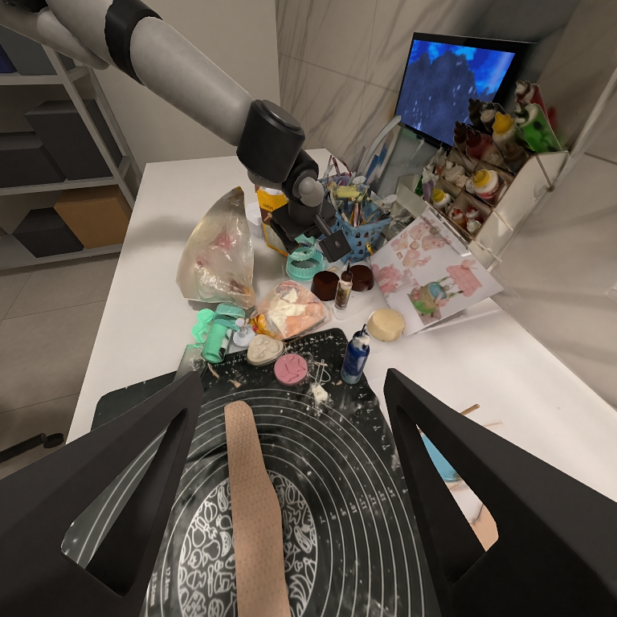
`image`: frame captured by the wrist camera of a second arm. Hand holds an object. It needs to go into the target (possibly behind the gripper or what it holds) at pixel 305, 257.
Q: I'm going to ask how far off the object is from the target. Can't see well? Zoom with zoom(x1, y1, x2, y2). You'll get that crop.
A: zoom(240, 200, 340, 300)
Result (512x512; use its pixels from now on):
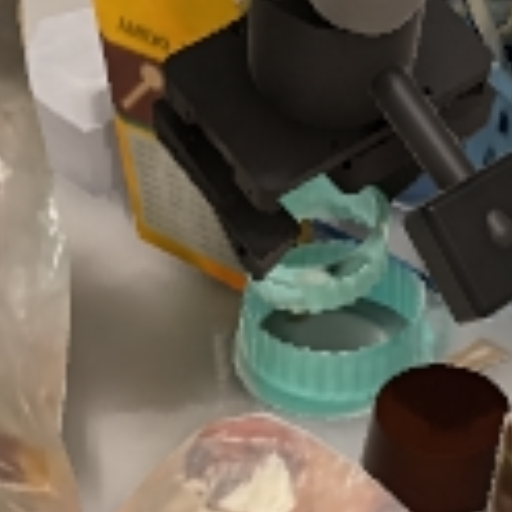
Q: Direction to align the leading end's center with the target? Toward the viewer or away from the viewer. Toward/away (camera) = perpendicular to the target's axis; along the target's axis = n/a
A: Toward
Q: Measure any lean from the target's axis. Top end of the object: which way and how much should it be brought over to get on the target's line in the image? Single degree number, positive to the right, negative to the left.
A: 9°
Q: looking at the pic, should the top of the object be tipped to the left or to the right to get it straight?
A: right
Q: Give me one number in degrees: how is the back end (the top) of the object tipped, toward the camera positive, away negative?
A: +6°
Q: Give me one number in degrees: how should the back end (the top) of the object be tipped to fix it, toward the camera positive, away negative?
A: -6°
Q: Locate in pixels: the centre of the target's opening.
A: (334, 294)
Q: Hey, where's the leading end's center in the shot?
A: (317, 262)
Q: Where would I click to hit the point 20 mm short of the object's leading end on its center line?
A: (310, 226)
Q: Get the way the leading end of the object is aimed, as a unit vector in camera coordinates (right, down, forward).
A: [0.13, 0.57, 0.81]
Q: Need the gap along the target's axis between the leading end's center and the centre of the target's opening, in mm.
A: 9 mm
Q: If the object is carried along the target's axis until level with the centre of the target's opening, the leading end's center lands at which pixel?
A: (317, 280)
